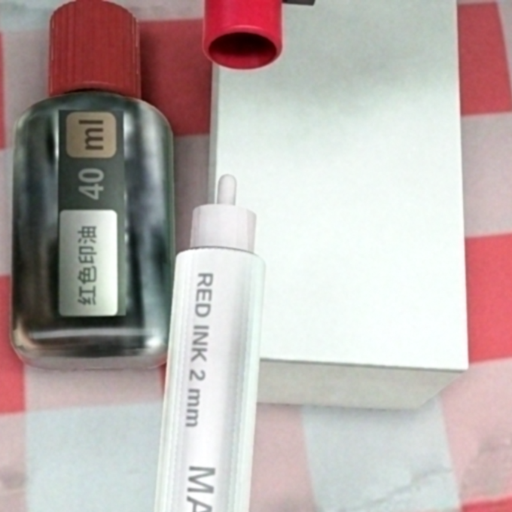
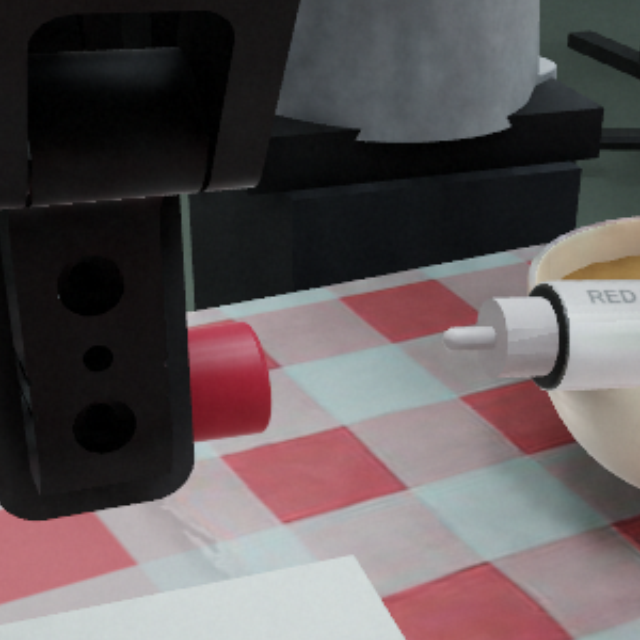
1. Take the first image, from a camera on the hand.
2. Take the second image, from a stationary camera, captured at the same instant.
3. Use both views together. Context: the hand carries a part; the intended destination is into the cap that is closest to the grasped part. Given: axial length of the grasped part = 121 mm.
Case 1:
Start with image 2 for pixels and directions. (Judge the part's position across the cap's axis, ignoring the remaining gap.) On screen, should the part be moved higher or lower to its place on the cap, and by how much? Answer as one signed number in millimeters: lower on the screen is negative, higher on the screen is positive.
-1.3 mm

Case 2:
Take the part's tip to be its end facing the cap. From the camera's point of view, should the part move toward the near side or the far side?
Toward the far side.

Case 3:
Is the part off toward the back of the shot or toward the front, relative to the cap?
Toward the front

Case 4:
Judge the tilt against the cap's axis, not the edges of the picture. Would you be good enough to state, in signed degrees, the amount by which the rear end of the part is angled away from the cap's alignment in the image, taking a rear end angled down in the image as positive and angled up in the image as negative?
+5.9°

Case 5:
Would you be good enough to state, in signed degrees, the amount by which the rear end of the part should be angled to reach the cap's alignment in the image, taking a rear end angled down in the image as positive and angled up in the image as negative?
-5.9°
